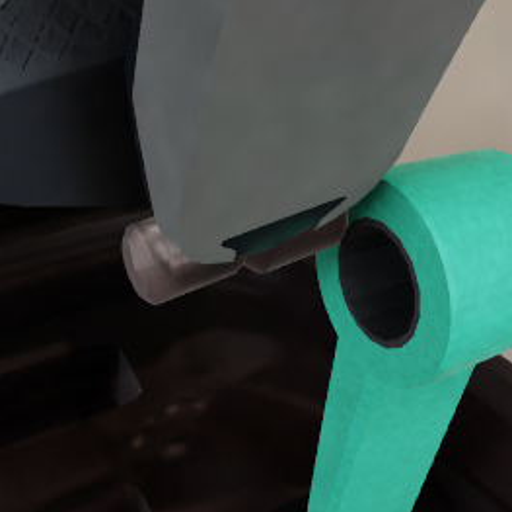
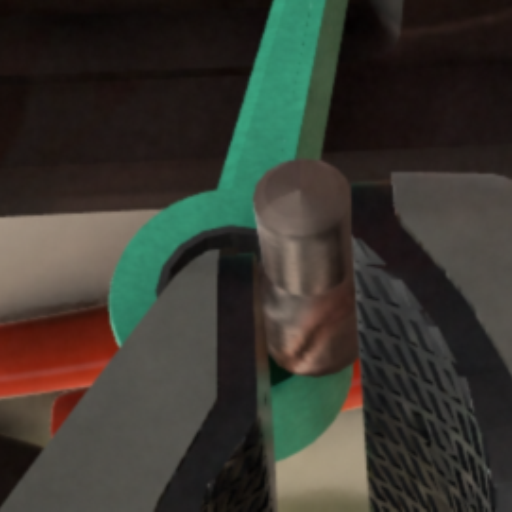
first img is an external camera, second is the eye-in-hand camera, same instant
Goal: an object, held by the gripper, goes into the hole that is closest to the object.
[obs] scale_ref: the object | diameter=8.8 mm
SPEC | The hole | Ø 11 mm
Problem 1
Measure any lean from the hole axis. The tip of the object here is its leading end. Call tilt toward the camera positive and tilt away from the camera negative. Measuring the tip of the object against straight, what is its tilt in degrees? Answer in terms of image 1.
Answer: +3°

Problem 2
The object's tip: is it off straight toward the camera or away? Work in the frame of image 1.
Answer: Toward, by 3°.

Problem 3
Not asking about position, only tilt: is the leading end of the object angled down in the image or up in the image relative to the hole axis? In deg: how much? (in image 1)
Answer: Up, 5°

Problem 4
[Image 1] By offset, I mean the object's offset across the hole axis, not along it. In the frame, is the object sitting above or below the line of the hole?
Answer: Above

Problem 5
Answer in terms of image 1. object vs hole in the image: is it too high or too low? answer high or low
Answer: high
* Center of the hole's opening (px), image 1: (376, 284)
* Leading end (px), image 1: (327, 199)
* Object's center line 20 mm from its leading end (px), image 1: (136, 267)
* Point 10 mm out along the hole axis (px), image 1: (286, 312)
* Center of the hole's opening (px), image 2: (228, 287)
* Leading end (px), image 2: (317, 336)
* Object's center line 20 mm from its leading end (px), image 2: (301, 191)
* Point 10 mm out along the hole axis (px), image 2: (215, 228)
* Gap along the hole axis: 0.08 cm
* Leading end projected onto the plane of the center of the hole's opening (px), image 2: (318, 341)
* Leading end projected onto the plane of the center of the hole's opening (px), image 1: (334, 197)
